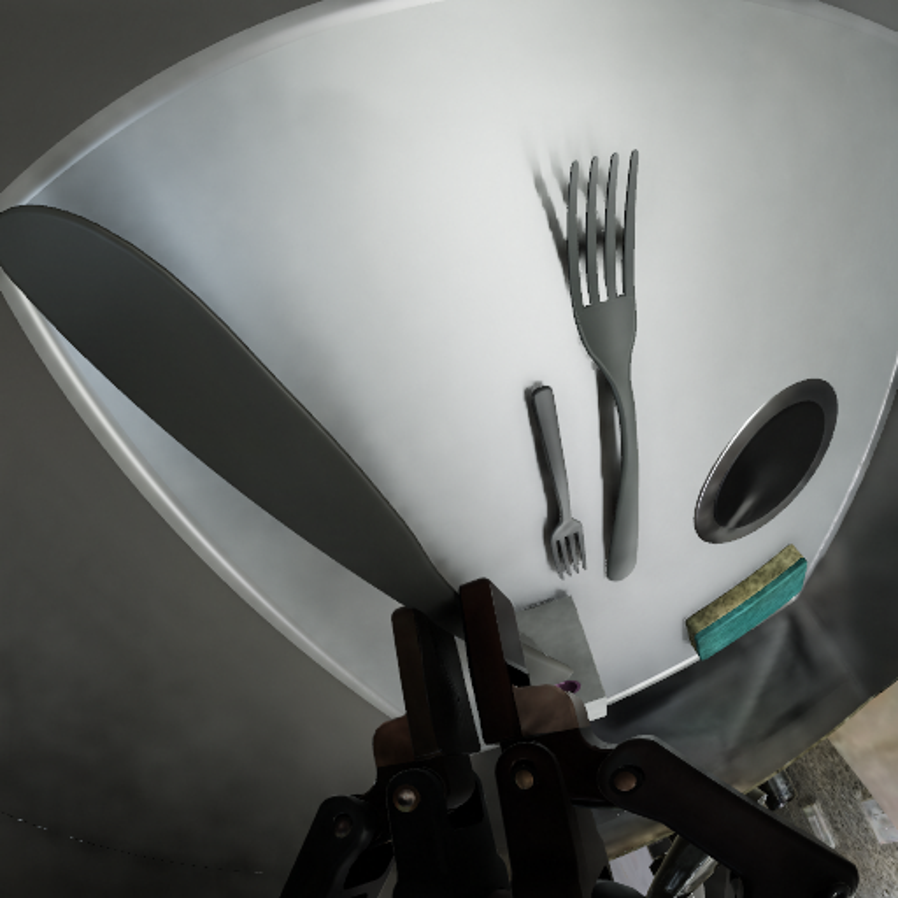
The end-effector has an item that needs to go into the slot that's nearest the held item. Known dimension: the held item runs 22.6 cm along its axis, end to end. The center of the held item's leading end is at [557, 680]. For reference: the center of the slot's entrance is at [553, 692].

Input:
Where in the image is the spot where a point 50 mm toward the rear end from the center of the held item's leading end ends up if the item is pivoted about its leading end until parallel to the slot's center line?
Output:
[544, 637]
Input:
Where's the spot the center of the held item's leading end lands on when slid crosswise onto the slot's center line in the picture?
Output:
[553, 691]
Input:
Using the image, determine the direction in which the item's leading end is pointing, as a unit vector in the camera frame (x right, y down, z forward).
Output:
[0.43, 0.59, 0.69]
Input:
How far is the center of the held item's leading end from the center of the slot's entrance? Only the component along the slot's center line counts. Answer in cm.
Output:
Unclear from this far: about 0 to 1.7 cm. A closer look would help.
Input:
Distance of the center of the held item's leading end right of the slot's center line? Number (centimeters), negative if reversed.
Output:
+0.3
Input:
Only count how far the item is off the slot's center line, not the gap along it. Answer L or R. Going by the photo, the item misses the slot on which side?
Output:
R
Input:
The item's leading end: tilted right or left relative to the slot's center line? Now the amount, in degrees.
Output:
Right, 10 deg
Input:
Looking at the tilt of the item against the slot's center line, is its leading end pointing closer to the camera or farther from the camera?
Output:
Farther
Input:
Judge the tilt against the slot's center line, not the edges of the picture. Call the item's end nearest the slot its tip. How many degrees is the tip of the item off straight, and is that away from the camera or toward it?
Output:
6°, away from the camera
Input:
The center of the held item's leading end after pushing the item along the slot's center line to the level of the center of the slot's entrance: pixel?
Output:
[557, 680]
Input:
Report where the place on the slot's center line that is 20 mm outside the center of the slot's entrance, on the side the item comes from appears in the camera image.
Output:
[548, 678]
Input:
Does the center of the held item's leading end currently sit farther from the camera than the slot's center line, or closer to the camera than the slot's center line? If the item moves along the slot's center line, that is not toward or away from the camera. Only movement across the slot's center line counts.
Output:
Farther
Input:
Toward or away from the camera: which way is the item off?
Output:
Away from the camera
